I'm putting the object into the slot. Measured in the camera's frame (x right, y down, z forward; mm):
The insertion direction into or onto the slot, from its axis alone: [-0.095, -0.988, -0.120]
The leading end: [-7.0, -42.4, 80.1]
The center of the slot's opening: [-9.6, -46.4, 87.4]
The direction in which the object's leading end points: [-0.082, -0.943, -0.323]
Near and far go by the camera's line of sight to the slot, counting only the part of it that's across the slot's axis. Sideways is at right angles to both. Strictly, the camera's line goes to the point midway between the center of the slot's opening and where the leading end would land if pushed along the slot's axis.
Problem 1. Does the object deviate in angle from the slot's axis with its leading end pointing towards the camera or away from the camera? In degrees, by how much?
12° towards

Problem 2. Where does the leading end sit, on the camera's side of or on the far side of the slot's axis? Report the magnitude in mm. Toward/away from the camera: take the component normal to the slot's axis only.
8 mm to the camera's side

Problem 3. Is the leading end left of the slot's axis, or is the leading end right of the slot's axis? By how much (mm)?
2 mm right
